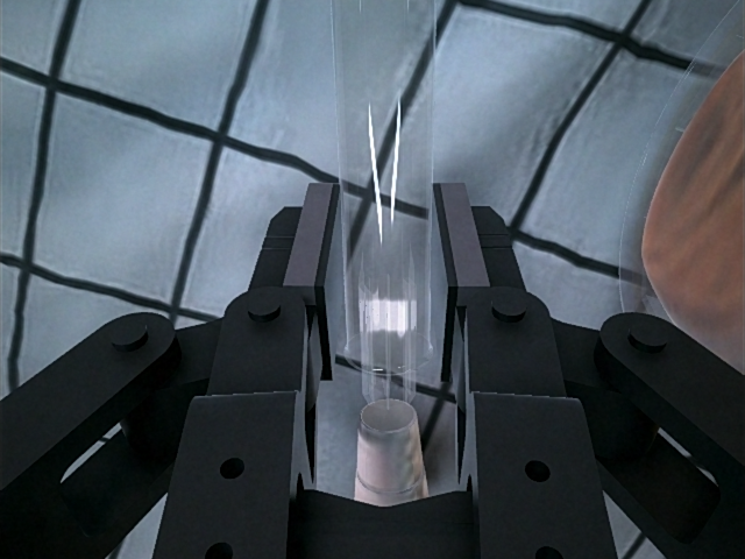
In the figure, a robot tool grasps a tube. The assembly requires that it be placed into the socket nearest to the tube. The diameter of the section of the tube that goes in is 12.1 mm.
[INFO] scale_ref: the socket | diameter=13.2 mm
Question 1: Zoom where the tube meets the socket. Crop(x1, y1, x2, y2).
crop(210, 210, 480, 480)
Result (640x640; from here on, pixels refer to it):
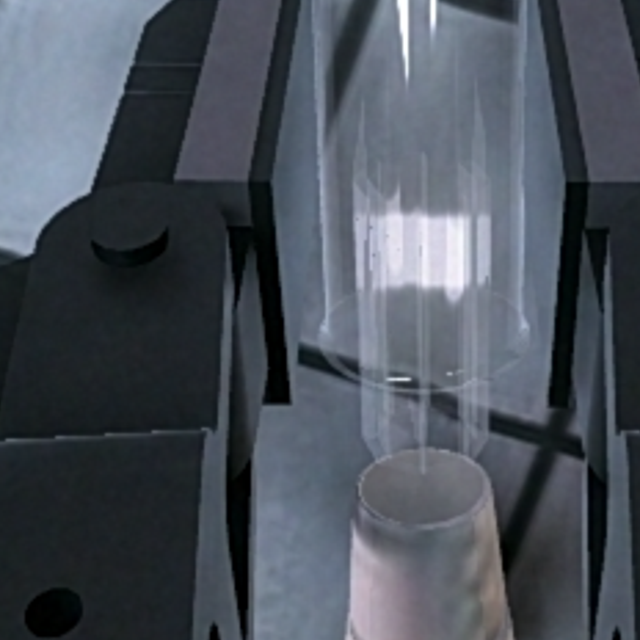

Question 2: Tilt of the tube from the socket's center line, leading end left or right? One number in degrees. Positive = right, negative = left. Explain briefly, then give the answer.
Leading end at (425, 437)
30 mm back along its center line: (421, 172)
If it were straight, that would be at (413, 168)
The difference has a component of 8.1 px right
At about 10.63 px/mm, that's 8.1 / 10.63 = 0.8 mm
Its rear end leans asin(0.8 / 30) = 2° that way, so its leading end points left
=> -2

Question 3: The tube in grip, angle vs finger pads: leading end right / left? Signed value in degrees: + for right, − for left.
1

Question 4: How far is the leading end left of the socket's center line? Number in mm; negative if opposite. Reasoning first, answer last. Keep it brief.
Leading end at (425, 437), socket at (422, 485)
Gap along the axis ≈ 8.5 mm
Pushed straight in, it lands at (428, 505)
Its miss has a component of 5.2 px right
Scale that way ≈ 9.39 px/mm
Offset = 5.2 / 9.39 = 0.6 mm
=> -0.6

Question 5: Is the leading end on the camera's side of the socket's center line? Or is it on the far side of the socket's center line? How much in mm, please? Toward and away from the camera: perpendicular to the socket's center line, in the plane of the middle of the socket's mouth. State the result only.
3.6 mm to the camera's side

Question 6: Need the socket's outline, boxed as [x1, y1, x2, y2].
[361, 450, 484, 523]

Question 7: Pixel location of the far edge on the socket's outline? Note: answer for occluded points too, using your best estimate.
(420, 449)

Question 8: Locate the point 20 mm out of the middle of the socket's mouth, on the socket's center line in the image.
(414, 322)

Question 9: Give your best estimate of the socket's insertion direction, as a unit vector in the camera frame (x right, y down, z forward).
[0.05, 0.92, 0.39]

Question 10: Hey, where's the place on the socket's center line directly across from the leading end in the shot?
(419, 418)

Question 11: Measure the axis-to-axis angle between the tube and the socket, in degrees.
2
